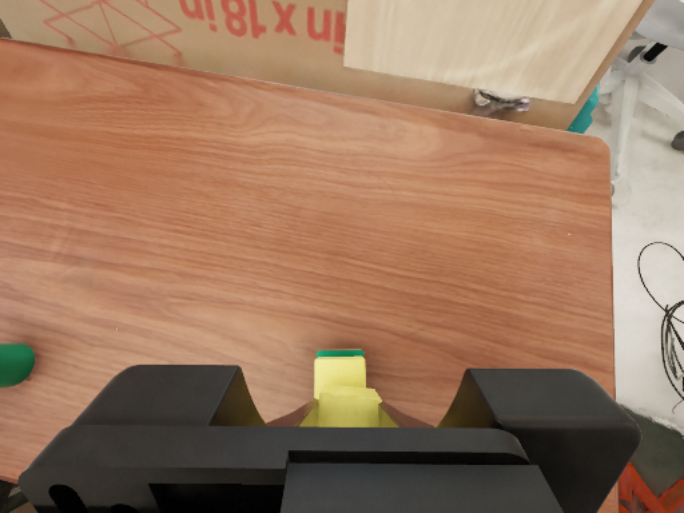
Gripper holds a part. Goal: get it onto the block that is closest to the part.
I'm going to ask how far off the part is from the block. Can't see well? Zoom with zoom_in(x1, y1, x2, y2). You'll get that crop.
zoom_in(220, 243, 490, 513)
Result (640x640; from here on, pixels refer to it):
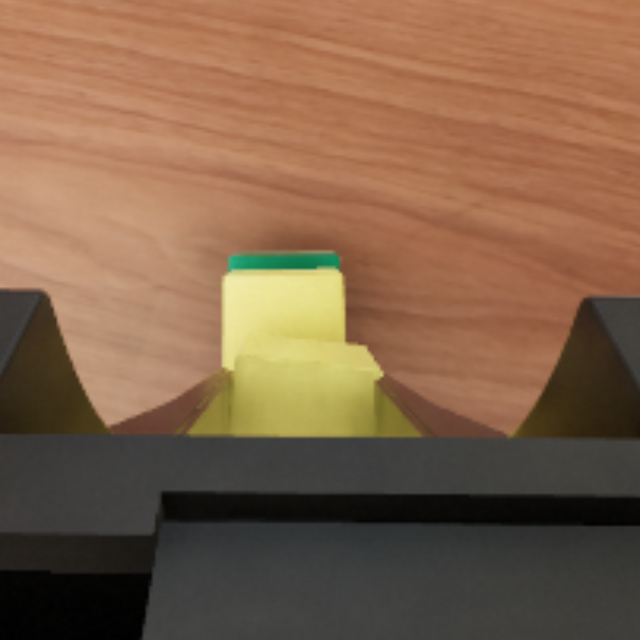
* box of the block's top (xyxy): [221, 272, 354, 567]

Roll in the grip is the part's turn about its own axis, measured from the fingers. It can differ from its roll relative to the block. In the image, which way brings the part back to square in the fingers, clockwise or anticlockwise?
anticlockwise

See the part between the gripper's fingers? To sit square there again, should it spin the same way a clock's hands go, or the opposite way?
It should spin the opposite way to a clock's hands, by 5°.
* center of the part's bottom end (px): (298, 409)
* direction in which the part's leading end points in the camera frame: [0.01, 0.24, 0.97]

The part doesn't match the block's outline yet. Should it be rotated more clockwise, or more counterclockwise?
It should be rotated more counterclockwise.
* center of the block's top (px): (285, 412)

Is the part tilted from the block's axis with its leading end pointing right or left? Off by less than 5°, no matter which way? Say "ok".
ok
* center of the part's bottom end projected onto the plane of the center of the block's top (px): (298, 407)

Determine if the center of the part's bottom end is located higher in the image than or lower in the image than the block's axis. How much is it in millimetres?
higher, 1.0 mm

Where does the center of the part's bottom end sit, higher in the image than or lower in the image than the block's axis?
higher

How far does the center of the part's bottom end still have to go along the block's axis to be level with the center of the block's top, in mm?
Hard to tell from nearly end-on: about 0 to 5 mm. A side view would help.
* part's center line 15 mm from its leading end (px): (299, 428)
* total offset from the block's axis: 3.2 mm
